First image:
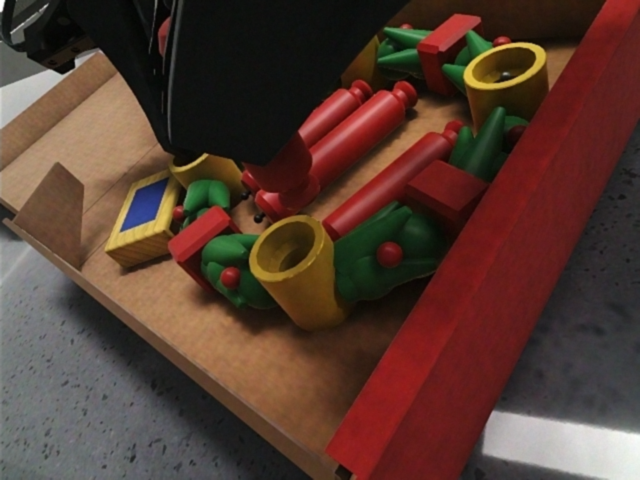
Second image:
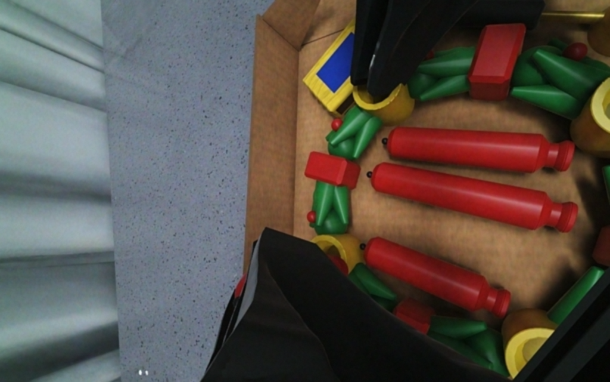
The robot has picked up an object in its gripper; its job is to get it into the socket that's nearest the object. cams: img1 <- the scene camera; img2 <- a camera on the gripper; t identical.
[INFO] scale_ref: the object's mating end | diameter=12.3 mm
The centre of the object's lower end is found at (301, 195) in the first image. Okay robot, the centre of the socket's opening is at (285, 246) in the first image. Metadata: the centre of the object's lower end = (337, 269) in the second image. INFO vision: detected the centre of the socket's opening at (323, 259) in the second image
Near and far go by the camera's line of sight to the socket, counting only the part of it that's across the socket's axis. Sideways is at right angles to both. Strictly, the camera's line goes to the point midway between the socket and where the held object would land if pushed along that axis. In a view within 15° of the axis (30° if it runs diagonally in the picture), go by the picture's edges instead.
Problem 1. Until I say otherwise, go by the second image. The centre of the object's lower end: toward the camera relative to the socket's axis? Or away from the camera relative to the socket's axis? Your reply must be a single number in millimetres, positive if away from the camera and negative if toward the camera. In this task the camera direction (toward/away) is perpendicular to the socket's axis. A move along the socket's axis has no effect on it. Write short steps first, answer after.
The second image: leading end at (337, 269), socket at (323, 259)
The first image: leading end at (301, 195), socket at (285, 246)
Let g be the gap along the axis, d the offset away from the second image's camera, and s the offset downward in the second image
s ≈ 5.9 mm
In the second image it looks -4.9 mm out along the axis: 0.5 g + 0.87 d - 0.04 s = -4.9
In the first image it looks 8.7 mm out along the axis: 0.77 g - 0.41 d - 0.49 s = 8.7
Solving: g = 9.3 mm, d = -10.7 mm
Answer: -10.7
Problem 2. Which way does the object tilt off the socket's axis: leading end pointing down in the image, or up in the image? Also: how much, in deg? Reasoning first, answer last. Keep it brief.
Leading end at (337, 269)
50 mm back along its center line: (255, 297)
If it were straight, that would be at (261, 291)
The difference has a component of 4.3 px down in the image
At about 3.58 px/mm, that's 4.3 / 3.58 = 1.2 mm
Its back end leans asin(1.2 / 50) = 1° that way, so its leading end points up in the image
Answer: up, 1°
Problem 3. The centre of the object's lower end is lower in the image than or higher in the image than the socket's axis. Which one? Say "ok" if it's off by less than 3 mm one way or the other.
lower
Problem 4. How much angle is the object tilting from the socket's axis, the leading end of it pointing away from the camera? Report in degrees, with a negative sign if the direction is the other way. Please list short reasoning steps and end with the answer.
If it were straight, the object would be seen about 28° from end-on
It's seen about 31° from end-on
Its back end leans 31 - 28 = 3° away from the camera, so its leading end points toward the camera
Answer: -3
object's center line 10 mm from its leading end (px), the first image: (285, 169)
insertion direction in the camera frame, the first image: [0.41, 0.63, 0.66]
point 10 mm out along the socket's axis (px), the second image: (313, 261)
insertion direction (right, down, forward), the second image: [0.54, 0.11, 0.83]
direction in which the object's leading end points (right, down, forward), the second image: [0.58, 0.07, 0.81]
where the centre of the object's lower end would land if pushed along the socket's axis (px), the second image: (346, 267)
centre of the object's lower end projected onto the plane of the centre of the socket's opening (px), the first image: (315, 217)
